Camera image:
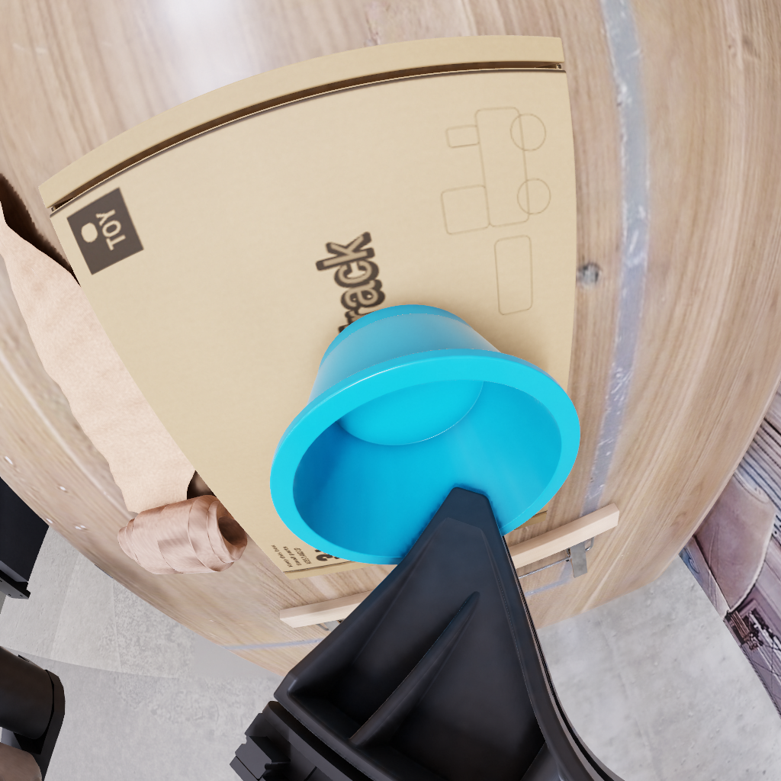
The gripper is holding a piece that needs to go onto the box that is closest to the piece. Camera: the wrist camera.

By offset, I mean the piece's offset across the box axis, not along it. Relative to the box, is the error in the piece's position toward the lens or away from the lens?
Toward the lens

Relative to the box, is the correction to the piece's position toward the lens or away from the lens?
Away from the lens

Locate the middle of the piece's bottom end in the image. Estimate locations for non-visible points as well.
(404, 382)

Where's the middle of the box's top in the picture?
(372, 413)

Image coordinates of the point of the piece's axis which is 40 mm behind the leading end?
(431, 483)

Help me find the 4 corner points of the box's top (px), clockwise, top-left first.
(46, 214), (567, 67), (548, 512), (282, 573)

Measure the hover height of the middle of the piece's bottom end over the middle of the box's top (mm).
1.3 mm

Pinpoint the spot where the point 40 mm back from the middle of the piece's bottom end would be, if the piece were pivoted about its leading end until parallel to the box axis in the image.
(432, 481)

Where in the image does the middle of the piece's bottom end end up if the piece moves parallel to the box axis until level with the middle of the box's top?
(403, 380)

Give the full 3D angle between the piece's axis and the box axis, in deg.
1°
